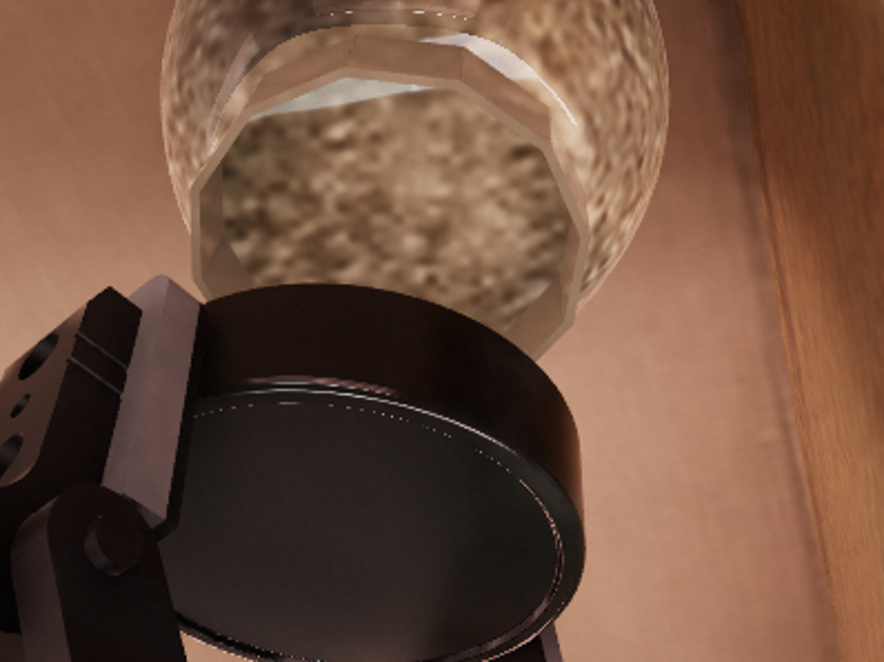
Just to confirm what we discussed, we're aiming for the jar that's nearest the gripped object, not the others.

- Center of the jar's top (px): (385, 259)
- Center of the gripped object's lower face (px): (346, 452)
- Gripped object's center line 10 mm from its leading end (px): (336, 512)
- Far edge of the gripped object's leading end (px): (318, 575)
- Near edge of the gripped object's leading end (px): (384, 287)
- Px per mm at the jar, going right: 6.9
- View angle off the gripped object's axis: 52.6°
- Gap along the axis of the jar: 16.7 mm
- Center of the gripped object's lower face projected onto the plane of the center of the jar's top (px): (362, 378)
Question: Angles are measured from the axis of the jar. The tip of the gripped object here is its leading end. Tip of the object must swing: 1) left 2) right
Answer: 2
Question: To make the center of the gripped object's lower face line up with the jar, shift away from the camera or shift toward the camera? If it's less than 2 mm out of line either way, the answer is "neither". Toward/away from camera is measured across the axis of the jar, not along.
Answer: Toward
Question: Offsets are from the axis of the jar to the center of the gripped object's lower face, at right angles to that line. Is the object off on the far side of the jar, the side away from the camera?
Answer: Yes
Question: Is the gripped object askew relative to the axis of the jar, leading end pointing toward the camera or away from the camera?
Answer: Toward
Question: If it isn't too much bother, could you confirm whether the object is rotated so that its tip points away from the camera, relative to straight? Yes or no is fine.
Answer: No
